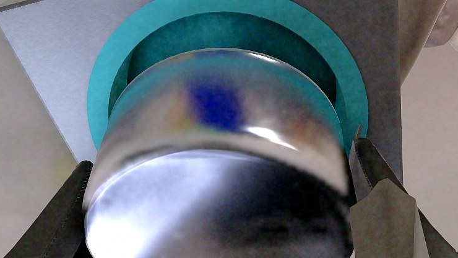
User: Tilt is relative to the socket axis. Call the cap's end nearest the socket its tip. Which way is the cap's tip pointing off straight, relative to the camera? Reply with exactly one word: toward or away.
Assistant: toward

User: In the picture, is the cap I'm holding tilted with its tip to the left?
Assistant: Yes

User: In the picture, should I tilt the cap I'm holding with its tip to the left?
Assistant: No

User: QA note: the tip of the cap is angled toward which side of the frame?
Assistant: Left

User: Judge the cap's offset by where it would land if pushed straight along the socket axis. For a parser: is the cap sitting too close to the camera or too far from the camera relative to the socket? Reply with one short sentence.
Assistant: It is too far from the camera.

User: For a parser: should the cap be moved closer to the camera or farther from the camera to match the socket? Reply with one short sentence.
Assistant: It should be moved closer to the camera.
